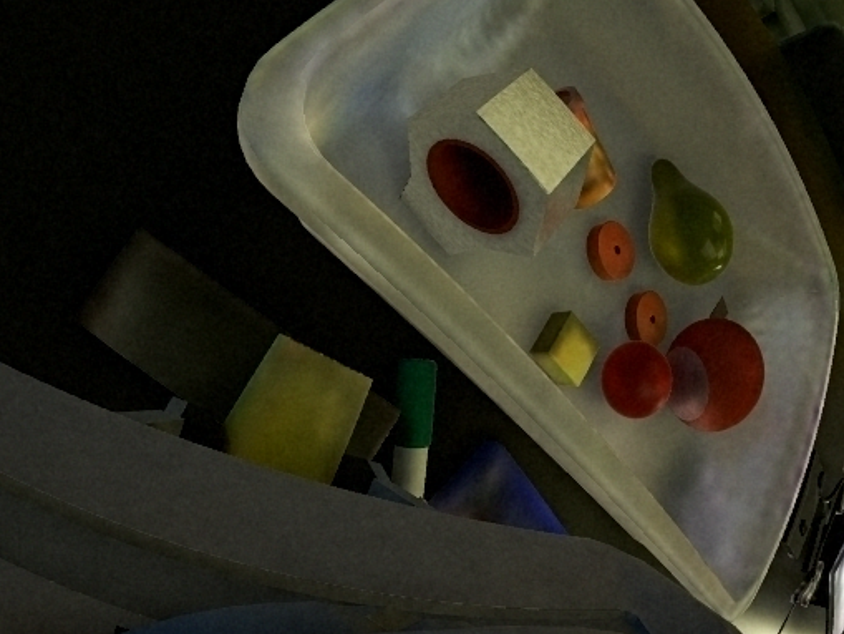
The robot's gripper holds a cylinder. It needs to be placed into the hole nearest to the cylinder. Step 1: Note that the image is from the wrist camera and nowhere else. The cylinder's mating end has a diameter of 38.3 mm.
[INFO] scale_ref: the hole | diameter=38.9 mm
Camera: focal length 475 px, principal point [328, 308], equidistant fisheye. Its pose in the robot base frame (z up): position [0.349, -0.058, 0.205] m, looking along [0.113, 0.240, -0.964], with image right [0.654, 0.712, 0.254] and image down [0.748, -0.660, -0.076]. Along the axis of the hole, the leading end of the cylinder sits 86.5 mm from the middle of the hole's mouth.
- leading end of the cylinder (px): [326, 356]
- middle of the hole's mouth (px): [470, 188]
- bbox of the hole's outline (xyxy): [432, 145, 513, 228]
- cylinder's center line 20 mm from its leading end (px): [297, 414]
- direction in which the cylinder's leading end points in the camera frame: [0.45, -0.89, 0.08]
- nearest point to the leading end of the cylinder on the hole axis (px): [307, 342]
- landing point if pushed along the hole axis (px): [492, 194]
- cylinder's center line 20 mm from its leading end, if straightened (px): [278, 401]
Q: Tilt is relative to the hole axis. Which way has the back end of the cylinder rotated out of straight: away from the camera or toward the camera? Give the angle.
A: Away from the camera, 10.1°
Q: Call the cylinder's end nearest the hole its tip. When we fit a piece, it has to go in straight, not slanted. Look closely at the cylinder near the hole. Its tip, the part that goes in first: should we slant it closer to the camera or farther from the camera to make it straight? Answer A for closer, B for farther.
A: B
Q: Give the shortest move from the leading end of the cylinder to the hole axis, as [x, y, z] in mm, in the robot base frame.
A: [-6.1, 0.0, -8.2]
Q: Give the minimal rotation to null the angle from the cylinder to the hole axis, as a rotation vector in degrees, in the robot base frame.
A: [-6, 0, -21]
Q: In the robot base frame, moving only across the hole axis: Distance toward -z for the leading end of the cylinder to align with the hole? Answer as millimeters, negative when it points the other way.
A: 8
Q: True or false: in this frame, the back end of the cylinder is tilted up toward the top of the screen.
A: False
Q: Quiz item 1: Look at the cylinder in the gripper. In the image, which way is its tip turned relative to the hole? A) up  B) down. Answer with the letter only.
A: A
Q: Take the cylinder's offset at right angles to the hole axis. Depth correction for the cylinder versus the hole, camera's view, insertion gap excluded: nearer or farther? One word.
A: farther
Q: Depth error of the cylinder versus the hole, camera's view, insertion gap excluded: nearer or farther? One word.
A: nearer
